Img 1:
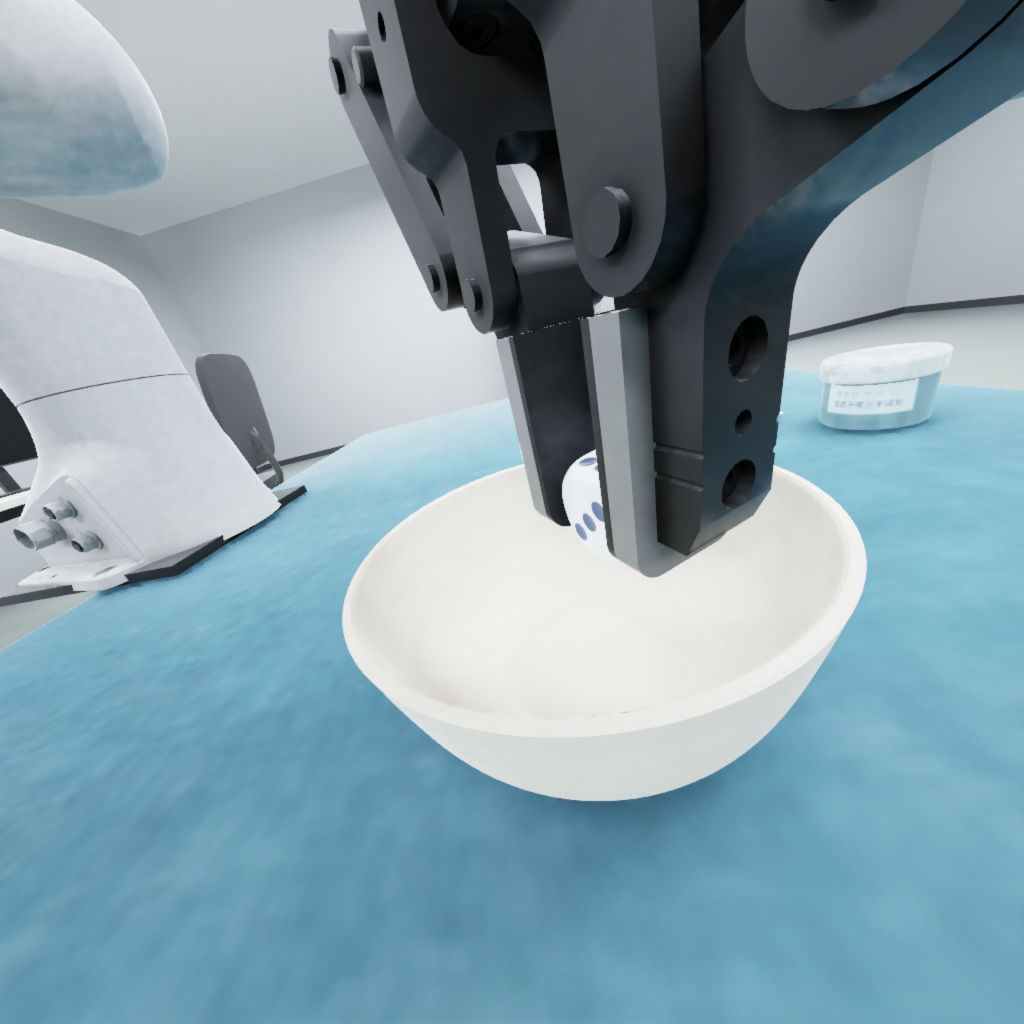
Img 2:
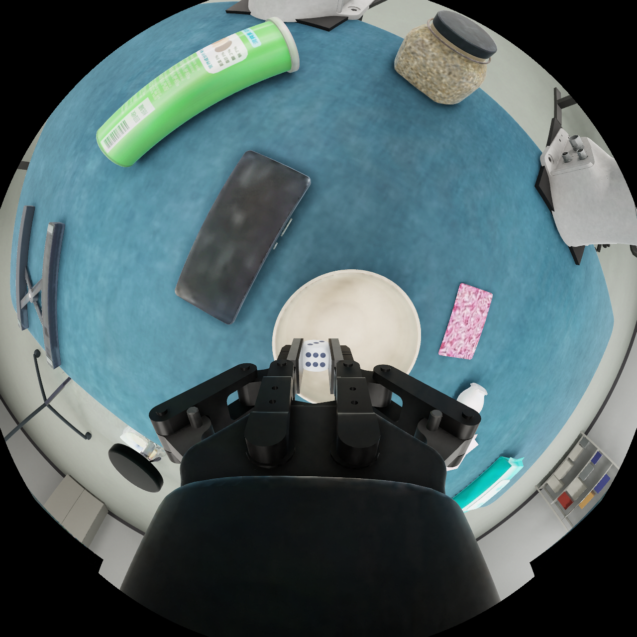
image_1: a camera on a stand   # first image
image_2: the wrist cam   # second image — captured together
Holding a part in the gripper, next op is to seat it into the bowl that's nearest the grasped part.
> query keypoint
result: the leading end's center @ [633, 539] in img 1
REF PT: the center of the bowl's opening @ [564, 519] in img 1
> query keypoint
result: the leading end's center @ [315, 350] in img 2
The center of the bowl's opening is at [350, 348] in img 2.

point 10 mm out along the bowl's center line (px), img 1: [557, 485]
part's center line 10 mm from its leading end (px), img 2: [315, 355]
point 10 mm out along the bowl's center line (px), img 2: [352, 354]
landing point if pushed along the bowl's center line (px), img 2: [315, 348]
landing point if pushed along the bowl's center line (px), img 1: [635, 555]

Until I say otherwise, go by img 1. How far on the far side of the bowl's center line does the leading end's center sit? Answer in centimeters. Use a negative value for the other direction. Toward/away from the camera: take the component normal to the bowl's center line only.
-2.12

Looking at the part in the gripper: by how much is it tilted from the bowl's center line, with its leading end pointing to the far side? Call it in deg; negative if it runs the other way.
4

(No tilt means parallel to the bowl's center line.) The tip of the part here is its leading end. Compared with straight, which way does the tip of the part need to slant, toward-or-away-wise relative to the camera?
Toward the camera

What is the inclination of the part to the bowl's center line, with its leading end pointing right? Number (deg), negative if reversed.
4

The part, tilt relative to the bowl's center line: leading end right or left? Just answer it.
right

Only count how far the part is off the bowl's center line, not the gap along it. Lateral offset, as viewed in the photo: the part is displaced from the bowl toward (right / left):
Right

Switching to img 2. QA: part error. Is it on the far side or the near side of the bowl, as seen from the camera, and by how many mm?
Near side, 5.9 mm
